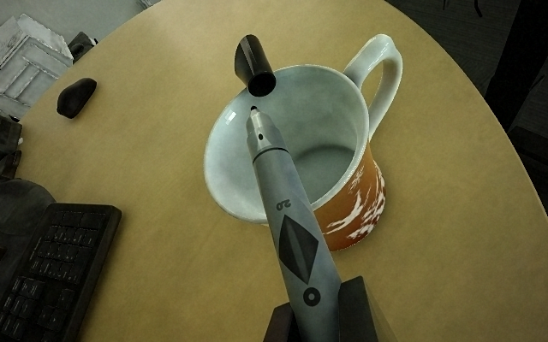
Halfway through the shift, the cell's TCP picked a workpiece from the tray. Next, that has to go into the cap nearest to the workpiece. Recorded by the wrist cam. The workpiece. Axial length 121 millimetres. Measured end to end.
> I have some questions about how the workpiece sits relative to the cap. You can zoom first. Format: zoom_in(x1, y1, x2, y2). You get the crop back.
zoom_in(170, 40, 280, 150)
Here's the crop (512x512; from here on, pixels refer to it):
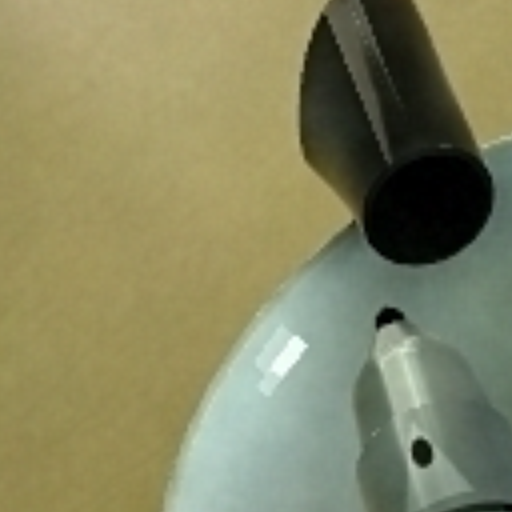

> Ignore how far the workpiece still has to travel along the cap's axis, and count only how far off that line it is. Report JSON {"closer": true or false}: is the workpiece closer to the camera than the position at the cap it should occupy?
{"closer": true}

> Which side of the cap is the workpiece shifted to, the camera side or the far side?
The camera side, 8.0 mm.

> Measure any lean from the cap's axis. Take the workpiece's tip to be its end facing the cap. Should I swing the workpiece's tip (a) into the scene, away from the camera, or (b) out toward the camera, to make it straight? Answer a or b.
b

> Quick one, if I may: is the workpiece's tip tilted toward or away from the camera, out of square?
Away
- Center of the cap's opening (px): [429, 209]
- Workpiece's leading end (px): [383, 303]
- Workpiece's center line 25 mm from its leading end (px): [441, 472]
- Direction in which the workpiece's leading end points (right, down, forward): [-0.25, -0.76, 0.60]
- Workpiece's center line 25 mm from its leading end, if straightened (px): [453, 484]
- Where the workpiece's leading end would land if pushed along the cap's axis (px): [338, 184]
